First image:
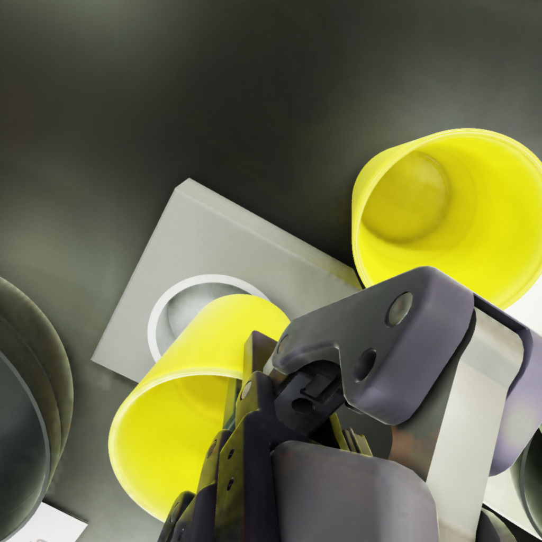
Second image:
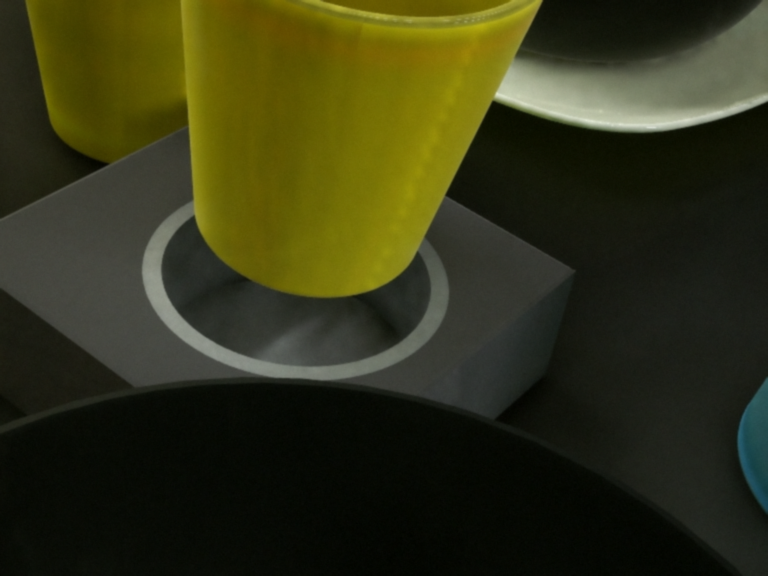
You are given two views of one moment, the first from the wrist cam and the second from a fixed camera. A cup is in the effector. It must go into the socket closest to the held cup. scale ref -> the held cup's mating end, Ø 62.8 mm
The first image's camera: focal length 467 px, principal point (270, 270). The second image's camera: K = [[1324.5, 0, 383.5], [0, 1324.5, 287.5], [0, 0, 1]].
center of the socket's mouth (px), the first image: (215, 338)
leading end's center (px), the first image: (243, 340)
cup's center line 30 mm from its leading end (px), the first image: (235, 374)
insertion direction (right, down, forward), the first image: [0.02, -0.32, 0.95]
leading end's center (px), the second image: (307, 222)
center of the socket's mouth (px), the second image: (297, 272)
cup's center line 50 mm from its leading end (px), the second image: (342, 50)
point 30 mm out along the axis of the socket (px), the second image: (310, 169)
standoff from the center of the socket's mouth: 4 mm
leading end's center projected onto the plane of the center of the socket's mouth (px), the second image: (305, 234)
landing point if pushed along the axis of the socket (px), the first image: (243, 337)
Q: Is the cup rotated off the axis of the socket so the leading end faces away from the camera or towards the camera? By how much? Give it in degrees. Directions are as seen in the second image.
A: away, 3°
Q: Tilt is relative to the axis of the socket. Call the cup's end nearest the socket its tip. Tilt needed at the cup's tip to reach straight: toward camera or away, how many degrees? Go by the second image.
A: Toward, 3°
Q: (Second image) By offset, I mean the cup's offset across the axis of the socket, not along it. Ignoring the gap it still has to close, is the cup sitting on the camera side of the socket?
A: No
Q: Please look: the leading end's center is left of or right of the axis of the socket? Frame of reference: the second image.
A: right
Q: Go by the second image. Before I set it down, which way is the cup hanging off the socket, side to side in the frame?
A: Right
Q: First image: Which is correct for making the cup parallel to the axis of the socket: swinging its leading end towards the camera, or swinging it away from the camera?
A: away
